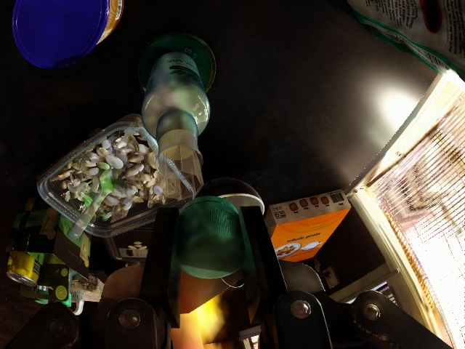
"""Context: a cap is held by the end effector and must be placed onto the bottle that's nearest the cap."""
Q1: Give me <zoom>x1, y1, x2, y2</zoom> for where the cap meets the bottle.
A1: <zoom>150, 130, 300, 280</zoom>
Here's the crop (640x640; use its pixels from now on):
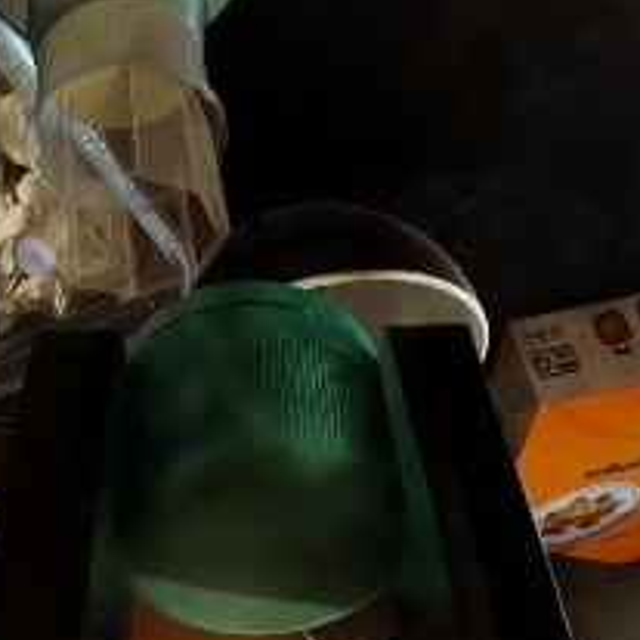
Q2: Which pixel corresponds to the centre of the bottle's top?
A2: (135, 238)
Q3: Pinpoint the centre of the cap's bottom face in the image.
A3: (251, 383)
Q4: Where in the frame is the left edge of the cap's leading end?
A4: (123, 392)
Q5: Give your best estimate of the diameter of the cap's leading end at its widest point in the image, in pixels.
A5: 257 px
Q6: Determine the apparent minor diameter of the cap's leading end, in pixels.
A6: 191 px
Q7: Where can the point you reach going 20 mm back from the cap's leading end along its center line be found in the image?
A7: (258, 548)
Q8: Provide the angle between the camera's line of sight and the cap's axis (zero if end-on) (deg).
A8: 42.4°
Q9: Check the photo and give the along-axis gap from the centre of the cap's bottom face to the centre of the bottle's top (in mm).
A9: 19.0 mm
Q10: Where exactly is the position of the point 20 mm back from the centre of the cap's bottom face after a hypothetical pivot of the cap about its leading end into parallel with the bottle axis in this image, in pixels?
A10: (292, 575)
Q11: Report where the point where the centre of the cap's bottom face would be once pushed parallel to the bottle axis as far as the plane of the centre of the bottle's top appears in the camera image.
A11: (222, 238)
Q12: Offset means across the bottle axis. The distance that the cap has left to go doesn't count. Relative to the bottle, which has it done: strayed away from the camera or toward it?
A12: away
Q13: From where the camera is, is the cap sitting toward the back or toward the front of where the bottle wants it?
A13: back
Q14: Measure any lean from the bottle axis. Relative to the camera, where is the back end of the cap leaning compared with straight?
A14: Toward the camera
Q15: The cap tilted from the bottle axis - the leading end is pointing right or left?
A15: Right
